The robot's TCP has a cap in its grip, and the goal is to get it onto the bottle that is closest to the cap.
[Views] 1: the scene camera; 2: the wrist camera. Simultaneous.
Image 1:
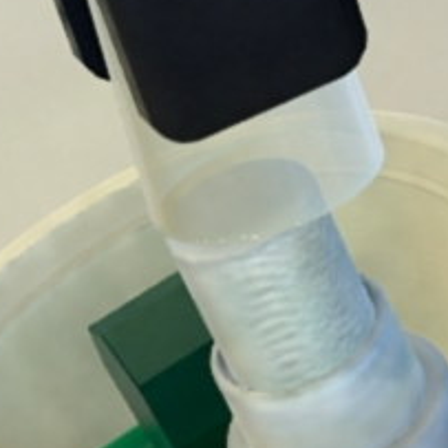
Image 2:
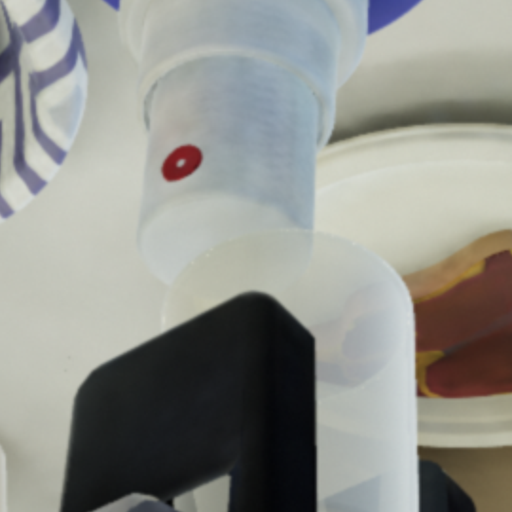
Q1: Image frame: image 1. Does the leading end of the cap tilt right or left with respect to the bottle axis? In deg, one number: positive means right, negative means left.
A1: -7.5

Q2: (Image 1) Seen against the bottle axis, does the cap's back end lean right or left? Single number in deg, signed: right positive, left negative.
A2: 7.5

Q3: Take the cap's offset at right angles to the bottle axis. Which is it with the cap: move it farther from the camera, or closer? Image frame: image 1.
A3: Move it farther from the camera, 6.8 mm.

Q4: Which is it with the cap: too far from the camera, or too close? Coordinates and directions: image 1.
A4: Too close to the camera, 6.8 mm.

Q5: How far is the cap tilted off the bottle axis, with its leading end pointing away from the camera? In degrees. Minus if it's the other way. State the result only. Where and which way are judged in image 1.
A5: -7.1

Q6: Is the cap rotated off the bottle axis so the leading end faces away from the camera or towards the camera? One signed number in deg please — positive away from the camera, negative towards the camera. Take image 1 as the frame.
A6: -7.1
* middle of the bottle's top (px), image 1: x=237, y=205
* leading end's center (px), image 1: x=267, y=184
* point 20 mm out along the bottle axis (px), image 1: x=161, y=53
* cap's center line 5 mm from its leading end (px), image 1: x=253, y=140
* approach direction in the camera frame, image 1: [0.41, 0.79, 0.46]
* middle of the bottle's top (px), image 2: x=223, y=252
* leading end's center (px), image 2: x=287, y=321
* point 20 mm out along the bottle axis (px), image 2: x=207, y=428
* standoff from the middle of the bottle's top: 4.9 mm
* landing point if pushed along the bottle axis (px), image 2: x=289, y=281
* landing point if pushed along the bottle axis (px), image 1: x=284, y=220
